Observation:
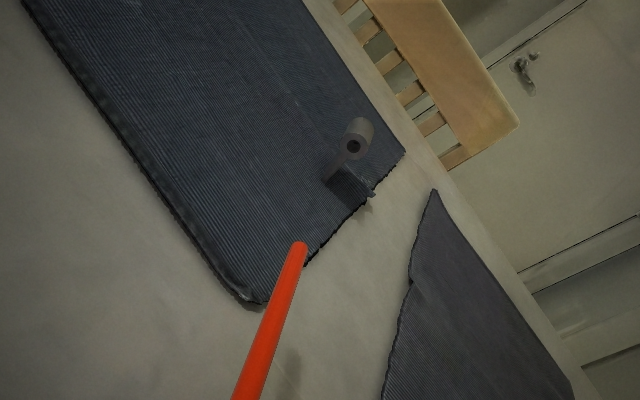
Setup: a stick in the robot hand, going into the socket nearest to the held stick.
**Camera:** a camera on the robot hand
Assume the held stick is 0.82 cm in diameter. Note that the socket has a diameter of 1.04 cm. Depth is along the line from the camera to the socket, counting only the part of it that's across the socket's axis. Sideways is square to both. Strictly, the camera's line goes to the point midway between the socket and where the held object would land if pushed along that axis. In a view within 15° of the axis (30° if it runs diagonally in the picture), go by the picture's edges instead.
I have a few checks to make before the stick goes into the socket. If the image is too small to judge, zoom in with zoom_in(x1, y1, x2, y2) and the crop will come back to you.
zoom_in(190, 60, 420, 290)
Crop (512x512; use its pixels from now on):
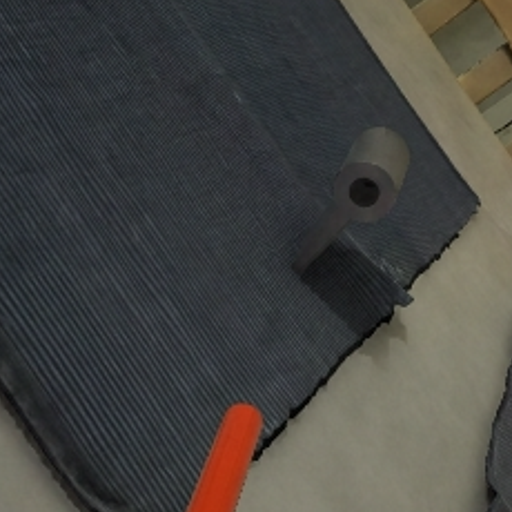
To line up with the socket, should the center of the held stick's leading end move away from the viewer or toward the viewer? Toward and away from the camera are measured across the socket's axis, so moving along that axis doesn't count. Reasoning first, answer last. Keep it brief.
Leading end at [243, 419], socket at [364, 192]
Gap along the axis ≈ 164.3 mm
Pushed straight in, it lands at [363, 166]
Its miss has a component of 23.1 px toward the viewer
Scale that way ≈ 2.85 px/mm
Offset = 23.1 / 2.85 = 8.1 mm
Answer: Away
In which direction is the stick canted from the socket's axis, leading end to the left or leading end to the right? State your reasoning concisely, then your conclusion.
Leading end at [243, 419]
20 mm back along its center line: [225, 471]
If it were straight, that would be at [218, 473]
The difference has a component of 5.3 px to the right
At about 5.29 px/mm, that's 5.3 / 5.29 = 1.0 mm
Its tail end leans asin(1.0 / 20) = 3° that way, so its leading end points to the left
Answer: Left
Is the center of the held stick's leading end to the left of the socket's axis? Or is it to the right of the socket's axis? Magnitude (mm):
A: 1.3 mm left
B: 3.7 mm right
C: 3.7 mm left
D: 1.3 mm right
C
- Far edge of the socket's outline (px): [358, 205]
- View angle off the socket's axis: 21 degrees
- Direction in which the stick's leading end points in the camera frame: [0.14, -0.40, 0.90]
